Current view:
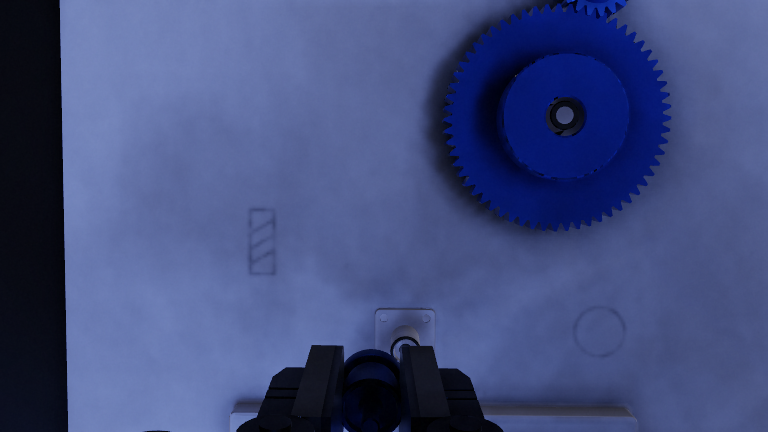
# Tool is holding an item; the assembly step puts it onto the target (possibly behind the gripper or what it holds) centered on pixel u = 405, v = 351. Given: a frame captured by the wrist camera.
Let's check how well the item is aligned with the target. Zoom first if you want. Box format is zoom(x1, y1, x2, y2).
zoom(320, 262, 490, 432)
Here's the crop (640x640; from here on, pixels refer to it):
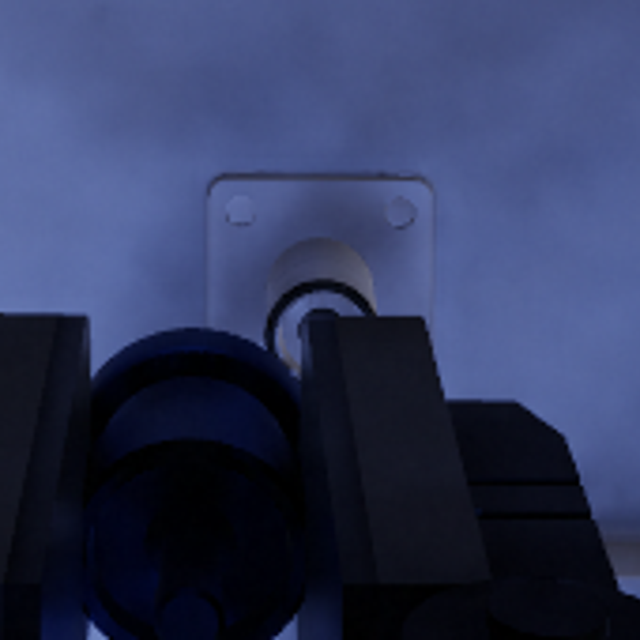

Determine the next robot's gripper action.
Tilt the item's back end 8° up in the image, pivoting on its leading end. Move the item 8.2 mm right and 2.3 mm down in the image. Then push it straight on.
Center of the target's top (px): (322, 338)
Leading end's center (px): (194, 438)
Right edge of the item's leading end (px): (317, 438)
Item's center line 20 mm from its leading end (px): (188, 599)
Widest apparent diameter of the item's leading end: 246 px
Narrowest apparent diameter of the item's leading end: 226 px
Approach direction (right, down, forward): [0.02, -0.06, 1.00]
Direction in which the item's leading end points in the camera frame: [0.00, -0.21, 0.98]
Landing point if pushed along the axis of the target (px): (209, 307)
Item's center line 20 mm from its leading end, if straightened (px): (181, 546)
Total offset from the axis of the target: 8.5 mm
